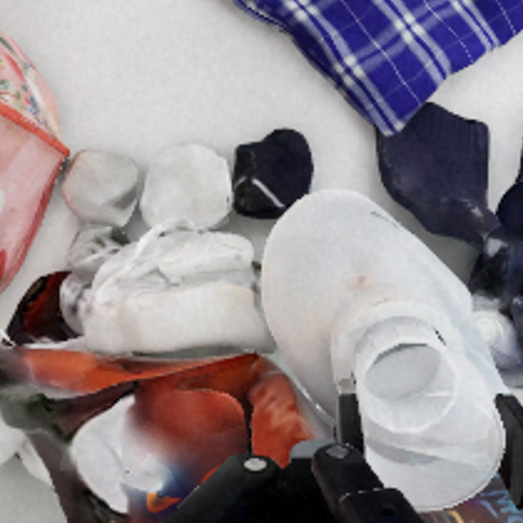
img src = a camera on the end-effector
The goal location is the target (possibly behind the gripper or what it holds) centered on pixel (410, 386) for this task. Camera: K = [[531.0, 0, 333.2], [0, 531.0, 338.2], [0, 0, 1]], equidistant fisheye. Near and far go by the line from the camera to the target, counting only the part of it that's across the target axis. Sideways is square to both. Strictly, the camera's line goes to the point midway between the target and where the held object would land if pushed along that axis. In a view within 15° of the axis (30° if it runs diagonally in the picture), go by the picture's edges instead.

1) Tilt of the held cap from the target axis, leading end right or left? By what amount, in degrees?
right, 4°
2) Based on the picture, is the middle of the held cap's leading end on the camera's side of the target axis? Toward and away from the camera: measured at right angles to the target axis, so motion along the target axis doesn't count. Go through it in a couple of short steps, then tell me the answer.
Leading end at [421, 410], target at [410, 386]
Gap along the axis ≈ 30.4 mm
Pushed straight on, it lands at [407, 378]
Its miss has a component of 8.6 px towards the camera
Scale that way ≈ 2.41 px/mm
Offset = 8.6 / 2.41 = 3.6 mm
Answer: yes
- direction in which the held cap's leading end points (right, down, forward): [0.00, -0.39, 0.92]
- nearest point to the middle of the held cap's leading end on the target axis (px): [424, 419]
